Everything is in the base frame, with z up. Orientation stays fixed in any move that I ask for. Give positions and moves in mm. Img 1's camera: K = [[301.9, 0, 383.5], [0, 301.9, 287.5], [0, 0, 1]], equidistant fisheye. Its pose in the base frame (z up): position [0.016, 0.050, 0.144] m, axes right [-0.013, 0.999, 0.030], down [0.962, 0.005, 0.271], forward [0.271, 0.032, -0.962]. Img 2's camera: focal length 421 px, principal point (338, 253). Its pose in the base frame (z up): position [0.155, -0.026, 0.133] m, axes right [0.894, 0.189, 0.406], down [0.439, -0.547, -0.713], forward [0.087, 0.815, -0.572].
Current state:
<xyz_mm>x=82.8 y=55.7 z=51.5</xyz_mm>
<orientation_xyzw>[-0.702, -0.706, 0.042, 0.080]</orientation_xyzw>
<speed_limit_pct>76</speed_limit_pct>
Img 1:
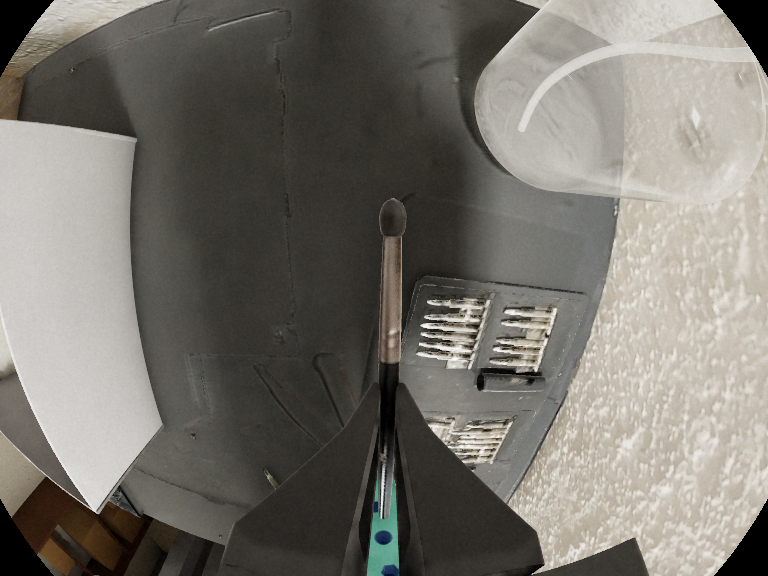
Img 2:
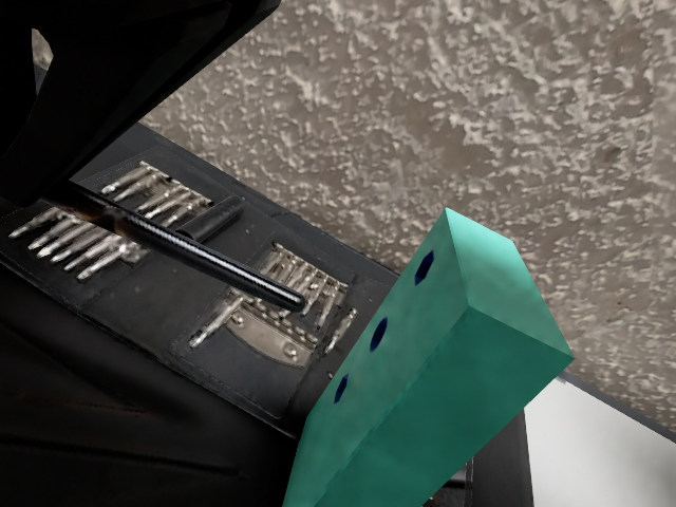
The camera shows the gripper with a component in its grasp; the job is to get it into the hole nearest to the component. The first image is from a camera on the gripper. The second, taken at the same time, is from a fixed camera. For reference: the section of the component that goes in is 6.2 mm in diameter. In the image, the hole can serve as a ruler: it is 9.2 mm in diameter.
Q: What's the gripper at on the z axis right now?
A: 51.5
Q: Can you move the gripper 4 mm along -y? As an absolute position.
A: x=82.8 y=51.7 z=51.5
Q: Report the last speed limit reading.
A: 76%
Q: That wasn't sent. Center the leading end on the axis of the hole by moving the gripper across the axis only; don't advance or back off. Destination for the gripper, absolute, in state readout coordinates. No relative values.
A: x=82.8 y=55.6 z=54.0
